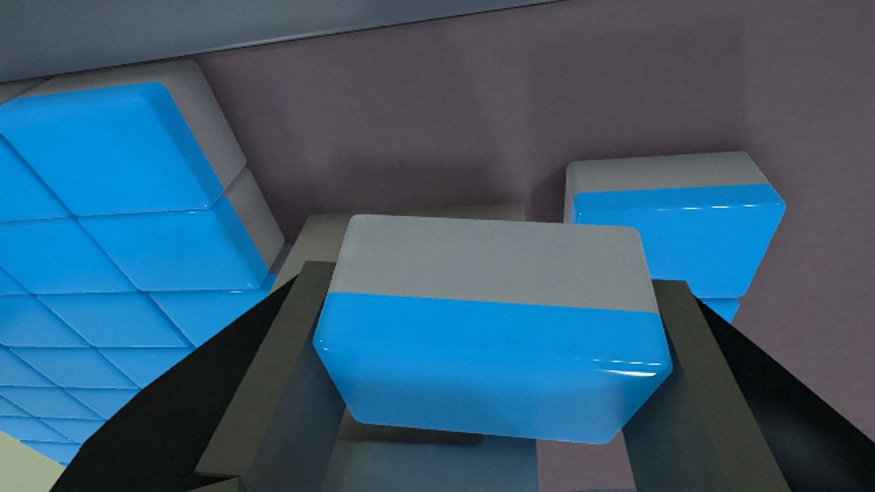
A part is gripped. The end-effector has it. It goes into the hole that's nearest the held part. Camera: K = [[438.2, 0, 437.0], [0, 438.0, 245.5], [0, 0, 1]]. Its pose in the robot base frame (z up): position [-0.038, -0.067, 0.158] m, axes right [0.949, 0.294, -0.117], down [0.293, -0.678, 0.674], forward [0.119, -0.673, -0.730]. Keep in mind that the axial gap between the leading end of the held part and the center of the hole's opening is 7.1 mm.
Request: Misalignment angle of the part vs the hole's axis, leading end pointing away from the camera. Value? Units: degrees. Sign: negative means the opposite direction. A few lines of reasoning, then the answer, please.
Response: Leading end at (480, 373)
30 mm back along its center line: (486, 299)
If it were straight, that would be at (465, 279)
The difference has a component of 23.4 px toward the camera
At about 4.43 px/mm, that's 23.4 / 4.43 = 5.3 mm
Its rear end leans asin(5.3 / 30) = 10° that way, so its leading end points away from the camera
=> 10
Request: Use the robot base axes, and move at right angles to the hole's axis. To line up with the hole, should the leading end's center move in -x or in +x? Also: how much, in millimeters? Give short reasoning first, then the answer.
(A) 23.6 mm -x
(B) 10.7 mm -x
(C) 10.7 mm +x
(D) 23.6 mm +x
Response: Move right ≈ -23.7 mm, along [0.82, 0.40, -0.40]
Move away from the camera ≈ 11.5 mm, along [-0.36, -0.18, -0.92]
x: -23.7 × 0.82 + 11.5 × -0.36 = -23.6 mm
=> A
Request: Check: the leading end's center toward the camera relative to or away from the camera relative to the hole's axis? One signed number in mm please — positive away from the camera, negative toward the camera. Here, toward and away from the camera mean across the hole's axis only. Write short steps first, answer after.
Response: Leading end at (480, 373), hole at (375, 382)
Gap along the axis ≈ 7.1 mm
Pushed straight in, it lands at (483, 389)
Its miss has a component of 42.7 px toward the camera
Scale that way ≈ 3.72 px/mm
Offset = 42.7 / 3.72 = 11.5 mm
=> -11.5
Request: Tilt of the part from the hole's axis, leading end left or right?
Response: Left
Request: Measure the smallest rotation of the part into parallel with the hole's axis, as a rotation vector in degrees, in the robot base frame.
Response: [-7, -3, 7]
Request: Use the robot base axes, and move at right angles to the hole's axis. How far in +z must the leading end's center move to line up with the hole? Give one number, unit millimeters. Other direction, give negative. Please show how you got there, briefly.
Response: Move right ≈ -23.7 mm, along [0.82, 0.40, -0.40]
Move away from the camera ≈ 11.5 mm, along [-0.36, -0.18, -0.92]
z: -23.7 × -0.4 + 11.5 × -0.92 = -1.1 mm
=> -1.1
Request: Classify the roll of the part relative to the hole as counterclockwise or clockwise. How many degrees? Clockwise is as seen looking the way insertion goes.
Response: 0°
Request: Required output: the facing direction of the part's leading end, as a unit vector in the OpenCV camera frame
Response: [0.04, 0.64, 0.77]
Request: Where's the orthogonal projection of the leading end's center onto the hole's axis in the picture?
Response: (368, 366)
